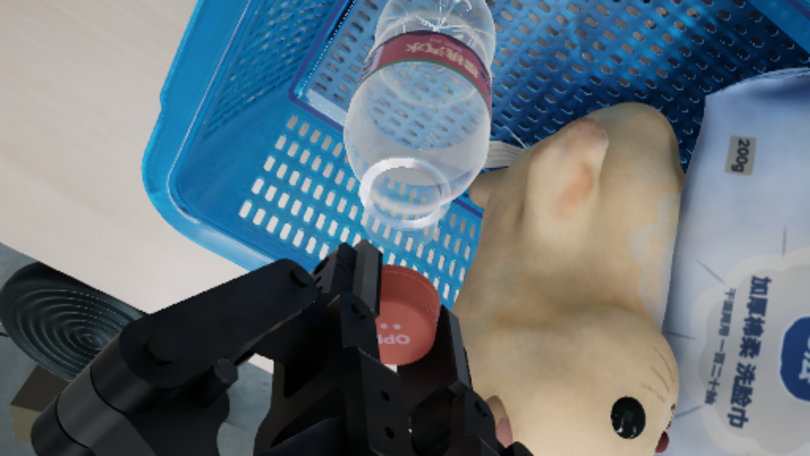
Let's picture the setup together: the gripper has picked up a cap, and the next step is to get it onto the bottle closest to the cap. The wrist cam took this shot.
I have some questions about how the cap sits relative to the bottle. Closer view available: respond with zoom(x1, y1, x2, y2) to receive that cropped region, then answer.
zoom(250, 100, 560, 410)
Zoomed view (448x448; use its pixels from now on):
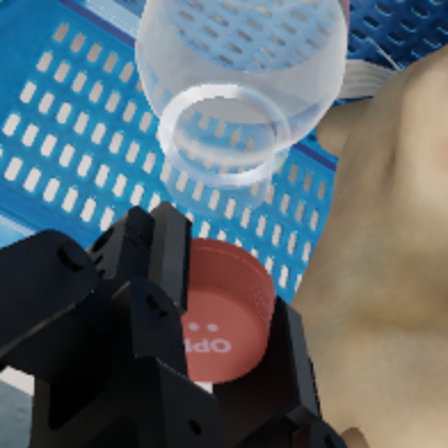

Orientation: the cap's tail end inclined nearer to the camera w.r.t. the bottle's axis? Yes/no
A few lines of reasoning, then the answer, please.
If it were straight, the cap would be seen about 48° from end-on
It's seen about 43° from end-on
Its tail end leans 48 - 43 = 5° nearer to the camera, so its leading end points further from the camera
Final answer: yes

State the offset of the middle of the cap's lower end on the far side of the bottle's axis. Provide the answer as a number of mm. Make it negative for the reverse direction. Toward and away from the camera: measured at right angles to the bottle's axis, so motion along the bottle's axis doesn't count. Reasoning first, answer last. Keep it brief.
Leading end at [209, 289], bottle at [223, 139]
Gap along the axis ≈ 37.8 mm
Pushed straight on, it lands at [229, 177]
Its miss has a component of 36.2 px further from the camera
Scale that way ≈ 3.14 px/mm
Offset = 36.2 / 3.14 = 11.5 mm
Final answer: 11.5

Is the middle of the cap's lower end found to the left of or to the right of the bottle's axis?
right
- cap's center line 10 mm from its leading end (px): [201, 321]
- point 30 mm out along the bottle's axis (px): [207, 224]
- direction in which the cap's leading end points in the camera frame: [0.14, -0.58, 0.80]
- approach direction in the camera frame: [0.12, -0.65, 0.75]
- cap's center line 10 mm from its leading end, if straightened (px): [202, 324]
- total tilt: 5°
